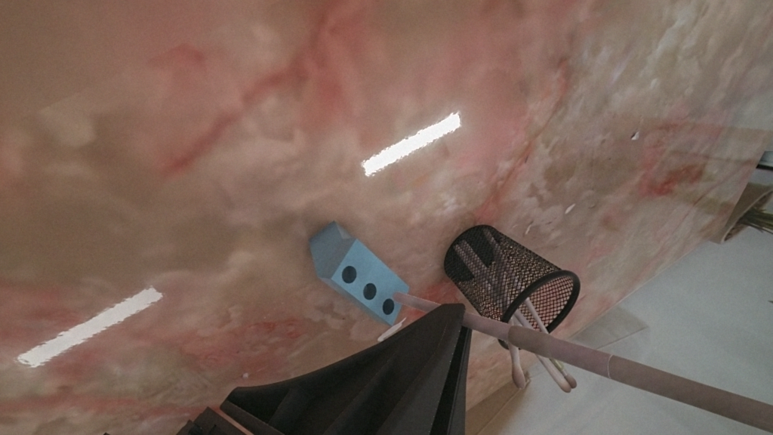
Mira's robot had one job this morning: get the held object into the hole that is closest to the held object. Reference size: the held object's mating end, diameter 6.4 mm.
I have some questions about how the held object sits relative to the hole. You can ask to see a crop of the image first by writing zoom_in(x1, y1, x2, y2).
zoom_in(340, 250, 440, 350)
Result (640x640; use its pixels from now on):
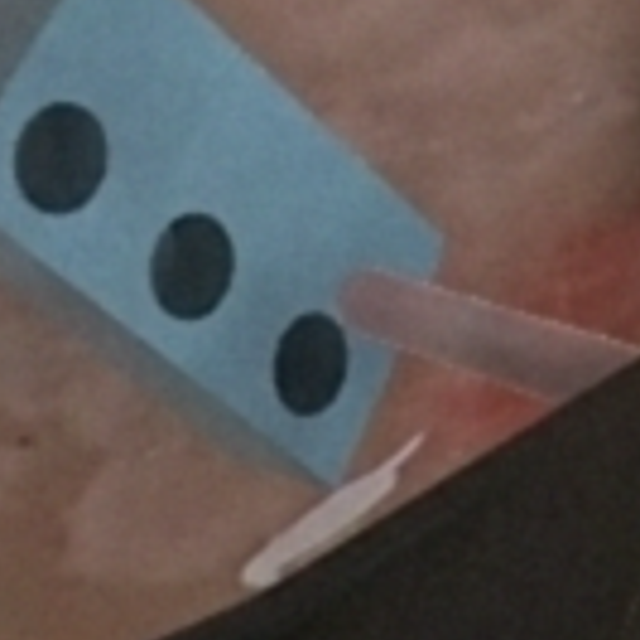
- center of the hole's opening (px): (193, 266)
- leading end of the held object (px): (349, 294)
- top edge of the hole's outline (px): (202, 212)
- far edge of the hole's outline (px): (233, 273)
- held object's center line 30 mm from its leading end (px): (558, 363)
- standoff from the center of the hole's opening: 20.5 mm
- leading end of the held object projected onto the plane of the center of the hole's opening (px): (223, 272)
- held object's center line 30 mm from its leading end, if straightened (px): (580, 336)
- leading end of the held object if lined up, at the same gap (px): (317, 289)
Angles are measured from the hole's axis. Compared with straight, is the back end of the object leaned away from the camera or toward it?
Toward the camera
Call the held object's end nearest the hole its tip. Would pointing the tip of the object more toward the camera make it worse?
No
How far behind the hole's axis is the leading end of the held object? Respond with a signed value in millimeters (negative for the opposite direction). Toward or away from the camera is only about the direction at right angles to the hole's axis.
4.4
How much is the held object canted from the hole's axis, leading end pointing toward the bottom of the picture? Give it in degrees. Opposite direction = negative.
-5
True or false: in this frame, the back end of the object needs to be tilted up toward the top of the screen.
True
